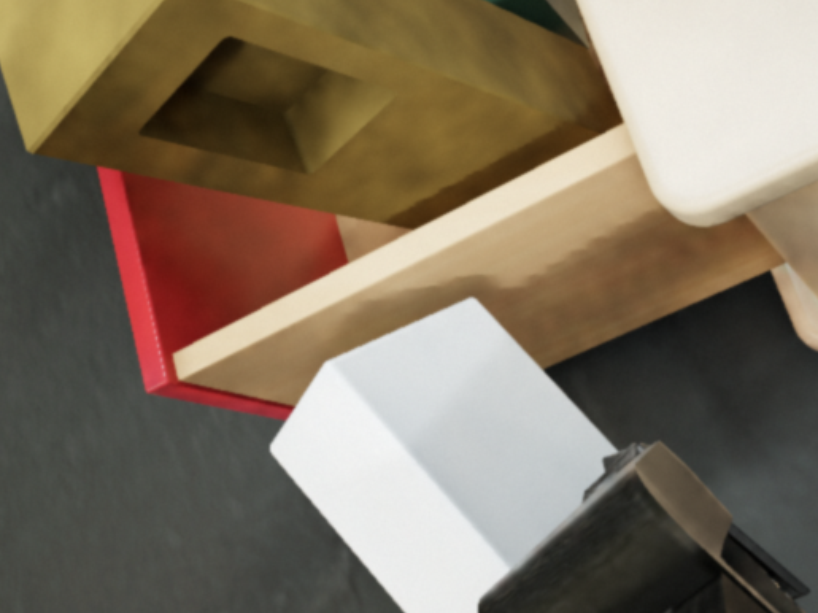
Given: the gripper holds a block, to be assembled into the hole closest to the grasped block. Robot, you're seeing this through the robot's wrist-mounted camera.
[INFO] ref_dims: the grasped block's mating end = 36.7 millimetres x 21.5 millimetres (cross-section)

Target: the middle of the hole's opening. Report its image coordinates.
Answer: (273, 112)

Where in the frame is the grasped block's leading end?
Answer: (373, 368)

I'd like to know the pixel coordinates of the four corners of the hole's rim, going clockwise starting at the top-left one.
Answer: (226, 34), (399, 92), (311, 175), (135, 134)

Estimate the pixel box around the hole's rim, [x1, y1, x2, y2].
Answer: [135, 34, 399, 175]

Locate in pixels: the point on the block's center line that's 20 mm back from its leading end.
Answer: (458, 464)

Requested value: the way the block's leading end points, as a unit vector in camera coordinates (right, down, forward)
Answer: [-0.65, -0.72, 0.24]

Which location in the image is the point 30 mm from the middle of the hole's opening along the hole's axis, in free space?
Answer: (335, 263)

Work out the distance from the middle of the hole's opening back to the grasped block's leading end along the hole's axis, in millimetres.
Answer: 47.5

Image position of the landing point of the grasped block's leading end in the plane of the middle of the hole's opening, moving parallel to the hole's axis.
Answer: (274, 125)

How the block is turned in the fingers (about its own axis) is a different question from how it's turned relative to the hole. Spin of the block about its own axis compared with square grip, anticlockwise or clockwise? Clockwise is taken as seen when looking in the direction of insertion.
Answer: Anticlockwise

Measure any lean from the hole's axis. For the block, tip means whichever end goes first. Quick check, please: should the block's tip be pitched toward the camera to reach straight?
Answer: No

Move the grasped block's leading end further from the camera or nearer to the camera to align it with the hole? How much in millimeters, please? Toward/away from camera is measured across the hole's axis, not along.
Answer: 3.7 mm nearer

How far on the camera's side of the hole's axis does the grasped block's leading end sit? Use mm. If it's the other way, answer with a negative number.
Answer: -3.7

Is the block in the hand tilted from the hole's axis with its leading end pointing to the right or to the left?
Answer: Left

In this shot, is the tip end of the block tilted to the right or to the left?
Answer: It's tilted to the left.

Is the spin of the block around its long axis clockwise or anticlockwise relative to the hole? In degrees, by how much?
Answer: 11° anticlockwise
